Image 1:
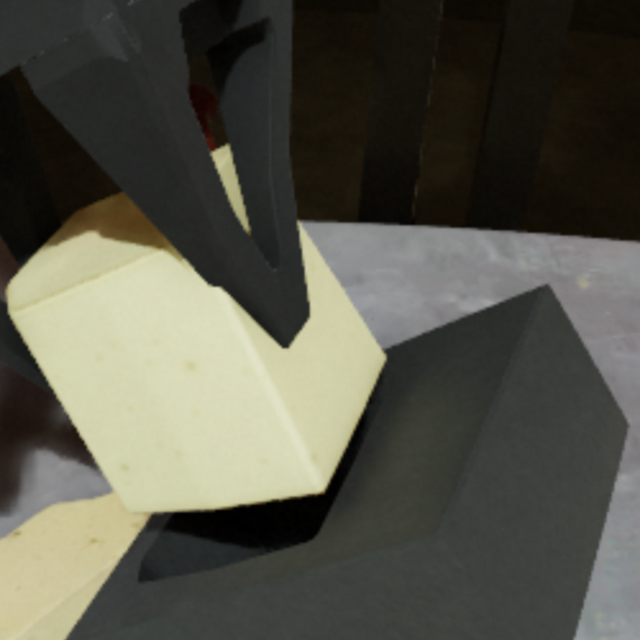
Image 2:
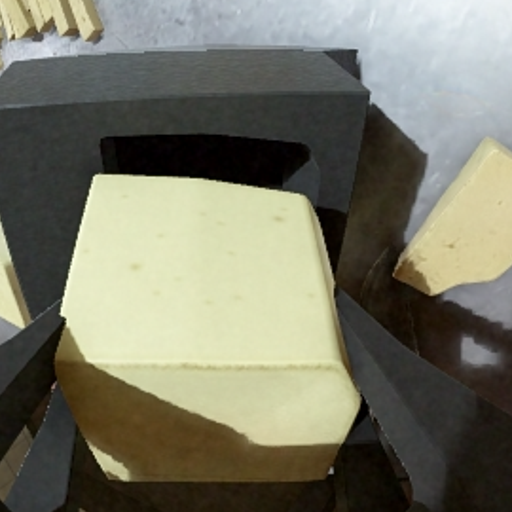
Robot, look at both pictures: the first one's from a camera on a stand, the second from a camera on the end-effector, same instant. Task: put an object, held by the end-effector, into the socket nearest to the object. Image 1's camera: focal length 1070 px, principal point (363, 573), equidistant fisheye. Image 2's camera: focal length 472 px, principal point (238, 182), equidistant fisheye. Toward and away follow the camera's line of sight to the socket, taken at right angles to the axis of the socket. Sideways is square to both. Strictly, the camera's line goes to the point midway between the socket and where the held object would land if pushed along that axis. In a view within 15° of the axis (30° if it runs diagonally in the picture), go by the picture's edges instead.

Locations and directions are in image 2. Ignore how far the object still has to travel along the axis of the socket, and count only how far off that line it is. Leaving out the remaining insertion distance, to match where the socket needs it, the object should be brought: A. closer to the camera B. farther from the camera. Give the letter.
A
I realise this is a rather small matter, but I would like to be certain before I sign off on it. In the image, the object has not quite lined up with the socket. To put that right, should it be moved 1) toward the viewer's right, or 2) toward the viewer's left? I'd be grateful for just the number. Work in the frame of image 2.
1
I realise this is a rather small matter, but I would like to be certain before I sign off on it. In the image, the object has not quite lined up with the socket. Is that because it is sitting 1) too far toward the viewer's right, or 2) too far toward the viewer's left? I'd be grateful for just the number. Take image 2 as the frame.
2
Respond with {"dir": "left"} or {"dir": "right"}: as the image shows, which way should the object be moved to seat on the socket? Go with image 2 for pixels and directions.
{"dir": "right"}
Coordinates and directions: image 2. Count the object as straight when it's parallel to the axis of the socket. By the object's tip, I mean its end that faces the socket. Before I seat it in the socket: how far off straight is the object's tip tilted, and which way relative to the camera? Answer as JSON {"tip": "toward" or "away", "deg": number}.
{"tip": "away", "deg": 3}
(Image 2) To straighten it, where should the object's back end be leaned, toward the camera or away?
It should be leaned away from the camera.
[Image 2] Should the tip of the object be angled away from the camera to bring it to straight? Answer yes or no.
no
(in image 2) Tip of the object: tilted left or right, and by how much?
Right by 9°
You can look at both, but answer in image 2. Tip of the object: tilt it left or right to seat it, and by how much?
Left by 9°
